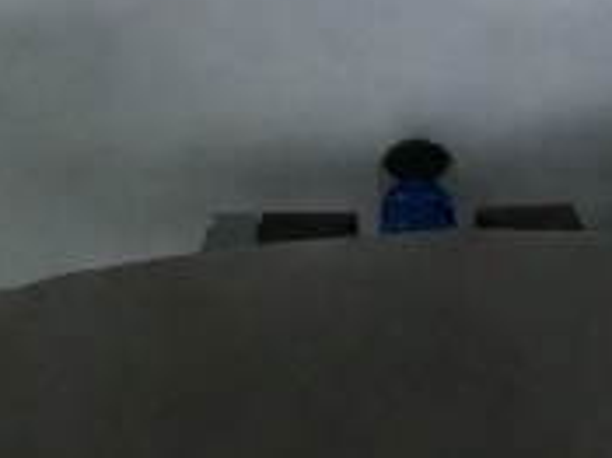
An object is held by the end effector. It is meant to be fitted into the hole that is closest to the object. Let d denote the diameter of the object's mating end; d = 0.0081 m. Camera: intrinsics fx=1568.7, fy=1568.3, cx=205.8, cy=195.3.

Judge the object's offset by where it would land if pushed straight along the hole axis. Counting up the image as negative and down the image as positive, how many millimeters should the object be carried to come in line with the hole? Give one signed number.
-1.9 mm

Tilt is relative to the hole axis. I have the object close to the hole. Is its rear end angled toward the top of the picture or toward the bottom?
Bottom
